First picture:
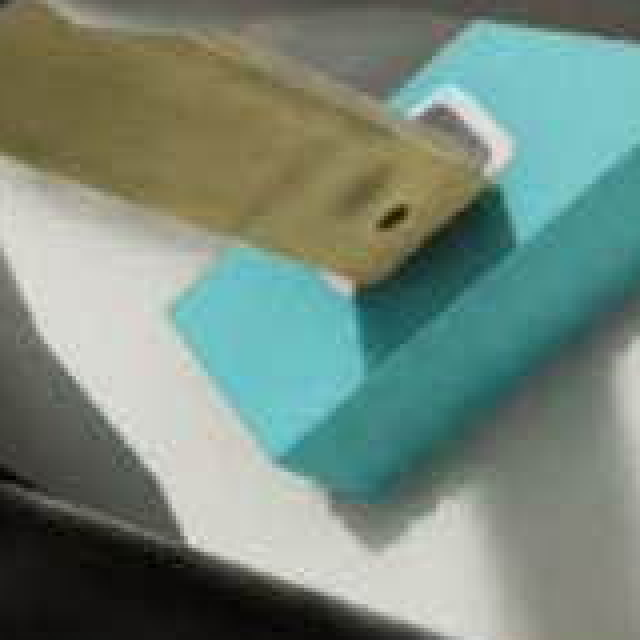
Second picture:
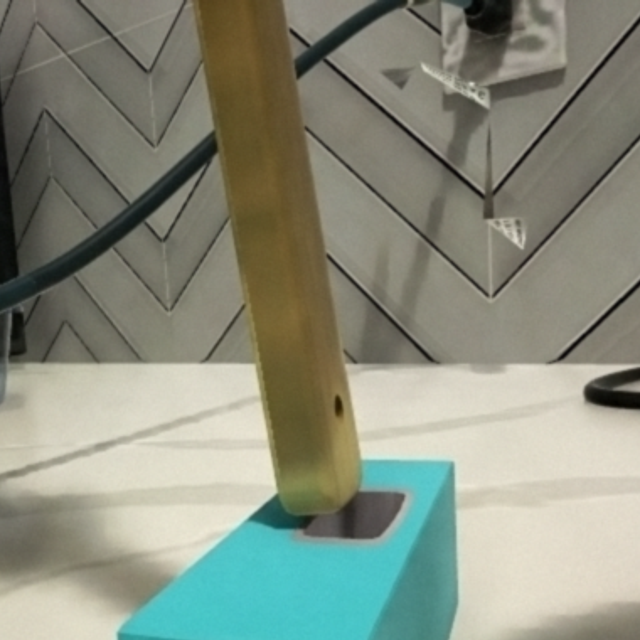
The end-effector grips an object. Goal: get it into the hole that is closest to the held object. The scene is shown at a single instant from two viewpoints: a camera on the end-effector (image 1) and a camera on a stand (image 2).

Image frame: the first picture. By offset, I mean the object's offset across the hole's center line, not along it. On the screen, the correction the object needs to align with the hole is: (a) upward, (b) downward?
(a) upward
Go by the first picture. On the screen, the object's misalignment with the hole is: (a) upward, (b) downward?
(b) downward
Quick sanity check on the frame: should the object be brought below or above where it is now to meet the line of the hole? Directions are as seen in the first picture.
Above
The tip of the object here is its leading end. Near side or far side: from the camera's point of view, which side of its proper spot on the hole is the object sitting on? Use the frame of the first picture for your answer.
Near side
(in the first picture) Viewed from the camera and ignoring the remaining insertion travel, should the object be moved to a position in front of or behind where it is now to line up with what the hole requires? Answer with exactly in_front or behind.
behind
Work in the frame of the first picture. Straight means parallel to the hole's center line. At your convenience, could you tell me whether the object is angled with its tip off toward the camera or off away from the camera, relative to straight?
Away
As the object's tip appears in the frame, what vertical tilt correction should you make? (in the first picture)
Tip tilted down
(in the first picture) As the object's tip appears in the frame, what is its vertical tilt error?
Tip tilted up
